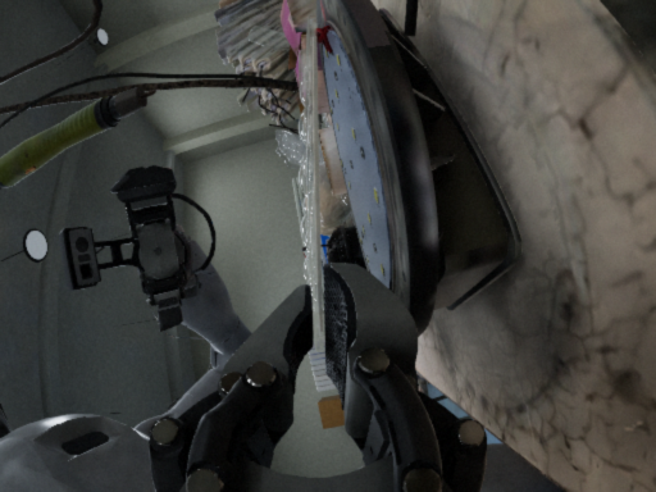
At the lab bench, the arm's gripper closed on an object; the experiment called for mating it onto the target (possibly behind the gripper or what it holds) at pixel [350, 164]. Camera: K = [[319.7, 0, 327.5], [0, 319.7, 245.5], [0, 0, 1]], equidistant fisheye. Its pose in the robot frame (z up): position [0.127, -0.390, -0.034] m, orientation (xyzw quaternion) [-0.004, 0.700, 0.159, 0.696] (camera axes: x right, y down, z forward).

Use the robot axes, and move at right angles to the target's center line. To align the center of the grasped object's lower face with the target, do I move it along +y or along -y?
-y
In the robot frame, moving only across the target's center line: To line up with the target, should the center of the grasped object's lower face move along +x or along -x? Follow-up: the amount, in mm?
Can't tell exactly from this view: probably between 28.0 mm -x and 2.0 mm +x. I'd look again from closer, or from another side.
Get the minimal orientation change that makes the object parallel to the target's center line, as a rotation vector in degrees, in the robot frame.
[-11, 0, 0]
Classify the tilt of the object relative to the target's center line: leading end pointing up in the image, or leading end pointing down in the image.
Down
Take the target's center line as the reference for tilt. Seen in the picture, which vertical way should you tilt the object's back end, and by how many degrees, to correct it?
Down, 11.5°
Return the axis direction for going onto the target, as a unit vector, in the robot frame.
[0.00, 0.00, -1.00]
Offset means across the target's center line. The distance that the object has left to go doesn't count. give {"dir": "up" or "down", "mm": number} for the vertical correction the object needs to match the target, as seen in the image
{"dir": "up", "mm": 7.2}
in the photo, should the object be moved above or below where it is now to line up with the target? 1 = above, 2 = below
1
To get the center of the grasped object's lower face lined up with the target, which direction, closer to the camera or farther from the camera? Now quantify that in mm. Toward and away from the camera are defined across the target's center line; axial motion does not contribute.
Can't tell exactly from this view: somewhere between 30.0 mm closer and 1.0 mm closer. I'd look again from closer, or from another side.
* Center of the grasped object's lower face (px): (319, 183)
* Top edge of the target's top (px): (321, 43)
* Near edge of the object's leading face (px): (319, 189)
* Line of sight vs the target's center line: 84.1 degrees
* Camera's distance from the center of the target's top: 18.7 cm
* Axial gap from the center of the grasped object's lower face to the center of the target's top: 20.3 mm
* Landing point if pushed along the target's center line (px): (351, 176)
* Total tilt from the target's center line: 11.5 degrees
